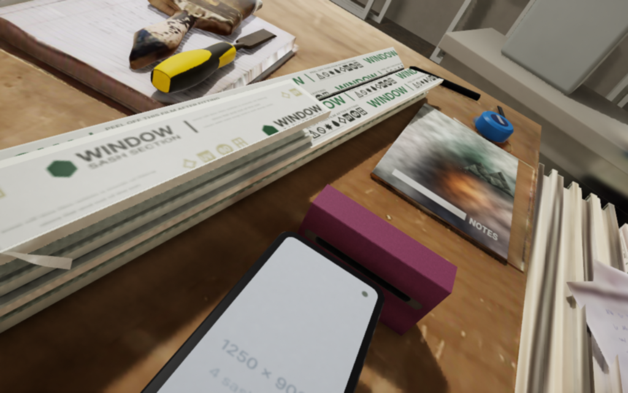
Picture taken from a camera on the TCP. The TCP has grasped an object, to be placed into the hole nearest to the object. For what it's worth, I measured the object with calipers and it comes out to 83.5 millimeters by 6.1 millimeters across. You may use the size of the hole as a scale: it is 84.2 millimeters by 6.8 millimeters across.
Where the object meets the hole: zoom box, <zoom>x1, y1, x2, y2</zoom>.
<zoom>140, 43, 490, 393</zoom>
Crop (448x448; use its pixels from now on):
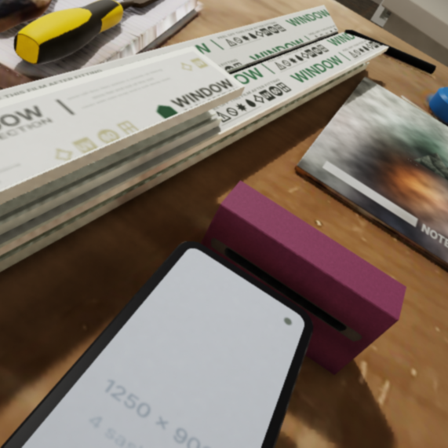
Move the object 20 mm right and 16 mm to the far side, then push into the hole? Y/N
No. Tilt the object's rear end 7 degrees to the far side, pivoting on its leading end. Then make that move, and guide it straight in.
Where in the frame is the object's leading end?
[249, 278]
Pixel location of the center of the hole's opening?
[283, 289]
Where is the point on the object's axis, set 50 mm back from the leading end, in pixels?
[214, 340]
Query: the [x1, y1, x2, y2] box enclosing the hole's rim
[222, 246, 347, 332]
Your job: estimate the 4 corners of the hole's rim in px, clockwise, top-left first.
[226, 246], [347, 327], [341, 332], [222, 253]
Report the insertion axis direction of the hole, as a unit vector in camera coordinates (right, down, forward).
[0.44, -0.51, 0.74]
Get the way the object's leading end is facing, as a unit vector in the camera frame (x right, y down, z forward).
[0.37, -0.43, 0.82]
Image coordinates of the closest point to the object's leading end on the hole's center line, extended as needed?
[271, 313]
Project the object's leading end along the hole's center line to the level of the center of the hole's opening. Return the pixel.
[263, 255]
